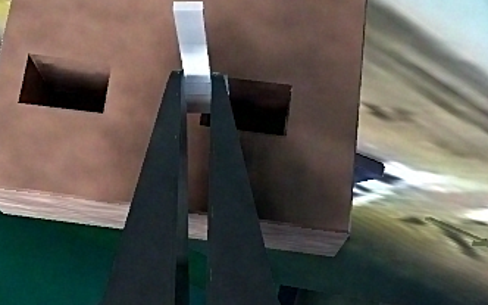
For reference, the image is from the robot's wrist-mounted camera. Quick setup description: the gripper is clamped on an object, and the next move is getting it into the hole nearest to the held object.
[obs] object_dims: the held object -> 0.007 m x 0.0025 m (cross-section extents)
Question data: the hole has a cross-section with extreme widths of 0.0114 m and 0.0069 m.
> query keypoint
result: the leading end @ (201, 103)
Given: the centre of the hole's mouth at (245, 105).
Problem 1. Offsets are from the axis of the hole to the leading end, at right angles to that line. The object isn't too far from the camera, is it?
No, it isn't.
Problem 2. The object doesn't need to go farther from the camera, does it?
Yes, it does.
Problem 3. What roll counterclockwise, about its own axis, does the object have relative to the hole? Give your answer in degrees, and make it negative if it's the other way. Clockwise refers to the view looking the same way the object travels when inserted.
7
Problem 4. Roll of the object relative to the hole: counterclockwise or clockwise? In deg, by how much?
7 degrees counterclockwise
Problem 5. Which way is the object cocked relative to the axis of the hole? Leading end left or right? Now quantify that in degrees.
1 degree right
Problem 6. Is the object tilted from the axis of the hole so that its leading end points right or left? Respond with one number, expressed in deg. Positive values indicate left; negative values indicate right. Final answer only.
-1
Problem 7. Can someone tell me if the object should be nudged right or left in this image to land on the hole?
It should be nudged right.
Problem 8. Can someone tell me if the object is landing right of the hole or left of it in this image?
It's landing left of it.
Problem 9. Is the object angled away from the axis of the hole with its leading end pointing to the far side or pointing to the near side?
Near side
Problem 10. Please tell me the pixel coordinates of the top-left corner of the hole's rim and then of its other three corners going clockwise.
(206, 74), (291, 85), (286, 136), (199, 125)
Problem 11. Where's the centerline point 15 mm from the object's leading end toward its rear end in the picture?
(194, 59)
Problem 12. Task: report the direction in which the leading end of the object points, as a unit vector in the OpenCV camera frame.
[0.04, 0.44, 0.89]
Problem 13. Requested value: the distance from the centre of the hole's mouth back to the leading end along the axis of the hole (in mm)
3.5
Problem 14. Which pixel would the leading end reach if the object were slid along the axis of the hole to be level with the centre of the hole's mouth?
(201, 110)
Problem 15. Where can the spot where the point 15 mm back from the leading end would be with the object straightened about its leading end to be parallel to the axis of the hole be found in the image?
(197, 66)
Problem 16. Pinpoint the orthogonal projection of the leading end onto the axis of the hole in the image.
(246, 97)
